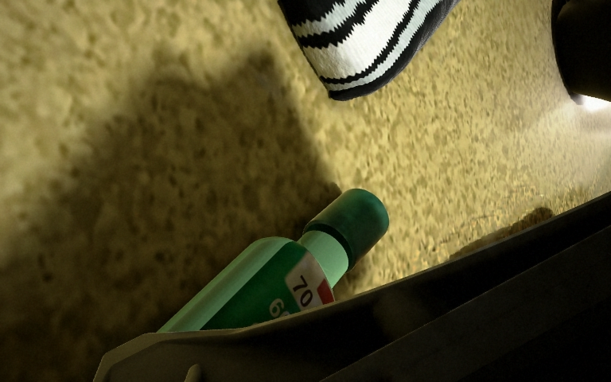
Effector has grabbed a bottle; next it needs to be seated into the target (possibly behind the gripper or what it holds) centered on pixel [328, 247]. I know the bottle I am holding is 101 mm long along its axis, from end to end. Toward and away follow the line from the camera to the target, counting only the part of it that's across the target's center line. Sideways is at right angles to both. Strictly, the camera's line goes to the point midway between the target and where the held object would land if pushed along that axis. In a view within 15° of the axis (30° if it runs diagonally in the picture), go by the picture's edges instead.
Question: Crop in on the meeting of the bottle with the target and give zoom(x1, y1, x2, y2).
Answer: zoom(200, 170, 380, 350)
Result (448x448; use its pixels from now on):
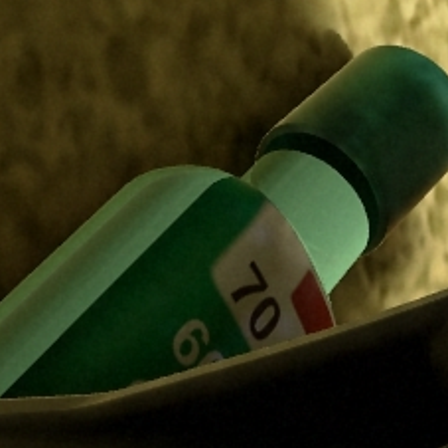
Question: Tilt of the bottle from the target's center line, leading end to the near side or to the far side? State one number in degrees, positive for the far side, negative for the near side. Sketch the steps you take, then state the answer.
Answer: If it were straight, the bottle would be seen about 50° from end-on
It's seen about 49° from end-on
Its rear end leans 50 - 49 = 1° to the near side, so its leading end points to the far side
So: +1
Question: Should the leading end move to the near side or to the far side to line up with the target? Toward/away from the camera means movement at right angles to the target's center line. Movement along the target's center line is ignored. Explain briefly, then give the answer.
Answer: Leading end at (308, 208), target at (318, 193)
Gap along the axis ≈ 4.8 mm
Pushed straight in, it lands at (327, 189)
Its miss has a component of 9.0 px to the near side
Scale that way ≈ 4.62 px/mm
Offset = 9.0 / 4.62 = 1.9 mm
So: far side
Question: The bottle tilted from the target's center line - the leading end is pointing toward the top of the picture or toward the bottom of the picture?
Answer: up
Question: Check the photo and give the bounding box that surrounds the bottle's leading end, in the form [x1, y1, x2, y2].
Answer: [249, 149, 368, 264]
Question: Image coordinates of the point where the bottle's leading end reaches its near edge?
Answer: (341, 175)
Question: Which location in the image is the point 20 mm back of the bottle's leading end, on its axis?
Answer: (228, 297)
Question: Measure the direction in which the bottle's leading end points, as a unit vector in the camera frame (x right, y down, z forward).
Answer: [0.53, -0.49, 0.69]
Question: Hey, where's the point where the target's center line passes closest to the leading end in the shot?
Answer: (299, 211)
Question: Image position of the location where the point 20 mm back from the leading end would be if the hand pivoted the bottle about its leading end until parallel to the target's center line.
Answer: (221, 292)
